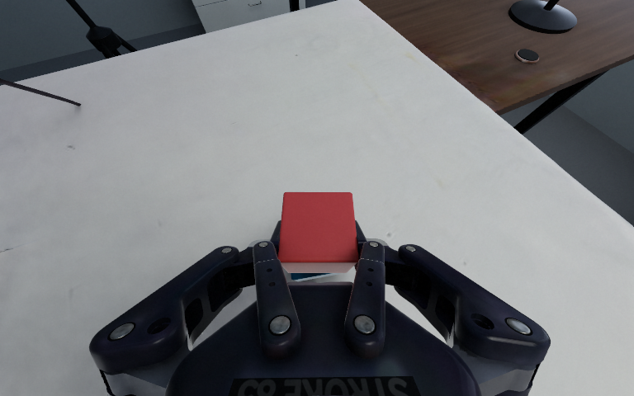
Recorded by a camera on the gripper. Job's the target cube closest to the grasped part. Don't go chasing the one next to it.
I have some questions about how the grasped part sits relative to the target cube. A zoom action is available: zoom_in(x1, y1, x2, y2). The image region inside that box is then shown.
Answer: zoom_in(250, 170, 370, 290)
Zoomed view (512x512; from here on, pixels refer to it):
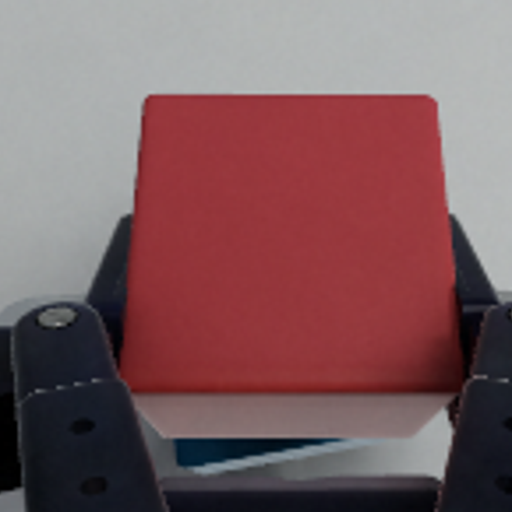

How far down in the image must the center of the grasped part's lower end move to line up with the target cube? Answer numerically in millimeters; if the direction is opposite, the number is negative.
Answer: 0.8

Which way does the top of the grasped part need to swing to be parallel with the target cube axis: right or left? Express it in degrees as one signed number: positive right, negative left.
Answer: -1

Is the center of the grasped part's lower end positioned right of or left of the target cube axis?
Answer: Right

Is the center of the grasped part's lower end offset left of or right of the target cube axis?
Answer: Right

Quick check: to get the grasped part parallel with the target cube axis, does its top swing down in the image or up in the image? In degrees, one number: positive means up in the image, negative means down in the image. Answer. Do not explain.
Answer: -4

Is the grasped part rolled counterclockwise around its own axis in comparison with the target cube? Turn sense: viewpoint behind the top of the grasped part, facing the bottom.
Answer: No

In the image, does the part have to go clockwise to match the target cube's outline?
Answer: No.

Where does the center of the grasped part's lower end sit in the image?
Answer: (288, 313)

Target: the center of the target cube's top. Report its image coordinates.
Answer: (274, 329)

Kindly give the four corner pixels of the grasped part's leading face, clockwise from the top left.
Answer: (175, 203), (400, 204), (417, 438), (159, 438)

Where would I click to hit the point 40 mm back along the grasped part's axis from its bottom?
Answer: (290, 248)

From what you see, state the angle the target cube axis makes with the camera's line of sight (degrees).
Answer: 10 degrees

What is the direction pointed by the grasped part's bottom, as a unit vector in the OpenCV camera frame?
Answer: [-0.01, 0.48, 0.88]

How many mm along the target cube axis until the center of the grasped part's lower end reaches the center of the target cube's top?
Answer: Hard to tell when looking along the axis: about 7 to 27 mm. A look from the side would settle it.

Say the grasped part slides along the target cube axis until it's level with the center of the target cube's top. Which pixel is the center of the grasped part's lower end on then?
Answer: (288, 325)

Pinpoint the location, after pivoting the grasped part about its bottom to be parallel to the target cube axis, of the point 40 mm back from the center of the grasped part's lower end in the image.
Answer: (286, 263)
